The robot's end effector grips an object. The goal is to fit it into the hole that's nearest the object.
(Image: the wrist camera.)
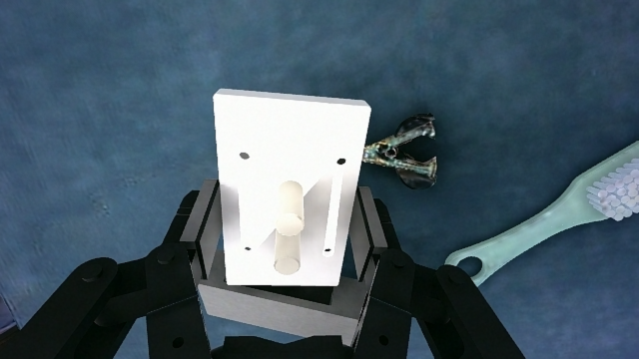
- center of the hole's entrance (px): (279, 283)
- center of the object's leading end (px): (284, 278)
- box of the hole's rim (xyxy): [222, 263, 334, 305]
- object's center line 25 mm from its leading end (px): (286, 243)
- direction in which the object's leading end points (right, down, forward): [-0.10, 0.87, 0.48]
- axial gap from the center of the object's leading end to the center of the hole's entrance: 5.6 mm
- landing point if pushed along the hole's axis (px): (283, 283)
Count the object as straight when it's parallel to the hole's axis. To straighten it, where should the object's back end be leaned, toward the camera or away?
It should be leaned toward the camera.
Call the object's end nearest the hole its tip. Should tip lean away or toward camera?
away
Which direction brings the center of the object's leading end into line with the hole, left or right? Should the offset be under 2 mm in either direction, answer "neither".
left
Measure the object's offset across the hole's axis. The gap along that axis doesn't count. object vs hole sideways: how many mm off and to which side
2.4 mm, right
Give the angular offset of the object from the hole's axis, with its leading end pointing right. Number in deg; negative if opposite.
-1
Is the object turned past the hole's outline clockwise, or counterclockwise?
counterclockwise
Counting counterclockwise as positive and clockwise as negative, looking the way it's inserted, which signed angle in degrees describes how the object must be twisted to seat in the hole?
-13°
